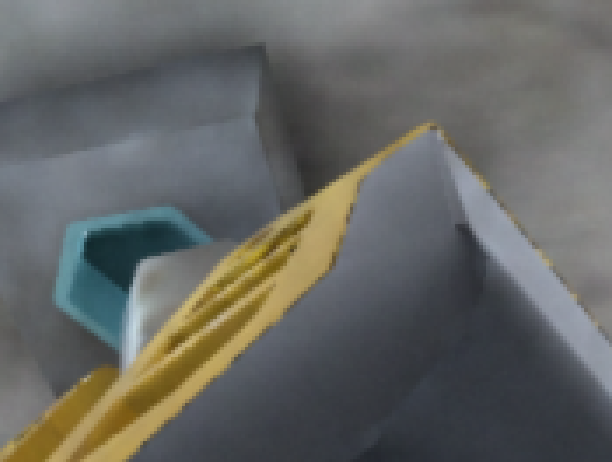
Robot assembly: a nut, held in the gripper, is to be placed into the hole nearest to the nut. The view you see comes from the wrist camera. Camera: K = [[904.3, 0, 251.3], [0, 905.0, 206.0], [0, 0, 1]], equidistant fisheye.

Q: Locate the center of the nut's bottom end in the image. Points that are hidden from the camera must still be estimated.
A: [205, 307]

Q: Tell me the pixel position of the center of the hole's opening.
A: [148, 287]

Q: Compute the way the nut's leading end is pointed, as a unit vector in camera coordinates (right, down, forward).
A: [-0.10, -0.58, 0.81]

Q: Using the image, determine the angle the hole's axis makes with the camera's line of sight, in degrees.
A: 41

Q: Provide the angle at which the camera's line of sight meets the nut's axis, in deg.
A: 42

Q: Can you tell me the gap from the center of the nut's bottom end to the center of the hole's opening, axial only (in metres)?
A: 0.0052

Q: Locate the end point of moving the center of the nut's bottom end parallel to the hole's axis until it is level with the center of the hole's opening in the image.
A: [210, 277]

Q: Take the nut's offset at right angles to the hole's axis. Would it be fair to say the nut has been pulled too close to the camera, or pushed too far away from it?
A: pulled

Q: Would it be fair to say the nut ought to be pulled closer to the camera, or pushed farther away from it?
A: pushed

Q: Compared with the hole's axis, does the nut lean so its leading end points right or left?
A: left

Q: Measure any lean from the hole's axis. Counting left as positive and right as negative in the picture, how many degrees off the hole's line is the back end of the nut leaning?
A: -9°
